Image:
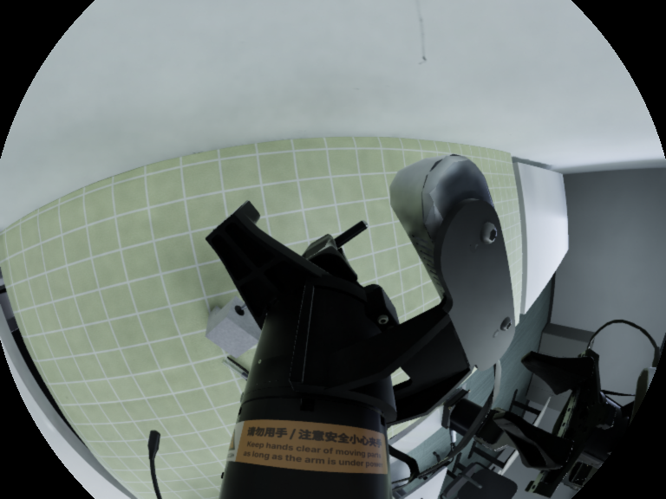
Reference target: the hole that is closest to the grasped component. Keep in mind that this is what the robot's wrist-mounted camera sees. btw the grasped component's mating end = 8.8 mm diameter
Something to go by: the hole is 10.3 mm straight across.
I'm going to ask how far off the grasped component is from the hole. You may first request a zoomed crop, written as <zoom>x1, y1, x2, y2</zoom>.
<zoom>190, 260, 290, 360</zoom>
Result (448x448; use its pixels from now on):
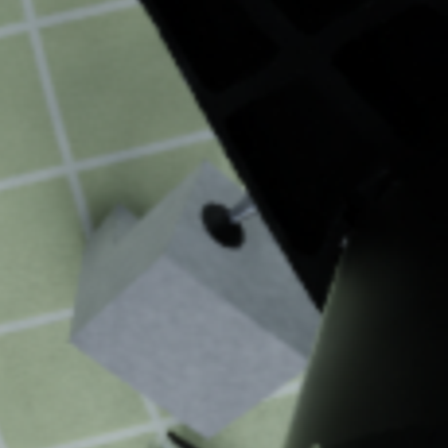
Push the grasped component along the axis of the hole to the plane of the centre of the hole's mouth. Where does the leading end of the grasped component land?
(222, 226)
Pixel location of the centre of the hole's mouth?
(223, 225)
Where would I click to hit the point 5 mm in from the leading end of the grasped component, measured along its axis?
(249, 205)
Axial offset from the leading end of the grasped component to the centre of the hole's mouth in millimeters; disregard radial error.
4 mm
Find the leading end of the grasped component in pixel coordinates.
(232, 217)
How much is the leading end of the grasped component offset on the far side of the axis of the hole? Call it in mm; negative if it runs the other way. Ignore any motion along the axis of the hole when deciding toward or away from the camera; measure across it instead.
0
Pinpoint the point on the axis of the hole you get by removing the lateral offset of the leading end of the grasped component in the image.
(233, 217)
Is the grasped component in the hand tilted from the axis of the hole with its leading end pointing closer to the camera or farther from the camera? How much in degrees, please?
Can't tell exactly from this view: somewhere between 19.0 degrees closer and 9.0 degrees farther. A closer look or another angle would help.
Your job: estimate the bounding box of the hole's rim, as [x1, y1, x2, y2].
[203, 204, 242, 247]
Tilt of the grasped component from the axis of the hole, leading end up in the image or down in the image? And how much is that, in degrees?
Can't tell exactly from this view: probably between 9.0 degrees up and 19.0 degrees down. A closer look or another angle would help.
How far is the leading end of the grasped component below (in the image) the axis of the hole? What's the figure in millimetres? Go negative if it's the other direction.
0
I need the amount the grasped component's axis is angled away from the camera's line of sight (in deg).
59.6 degrees
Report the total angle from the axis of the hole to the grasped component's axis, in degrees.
8.7 degrees
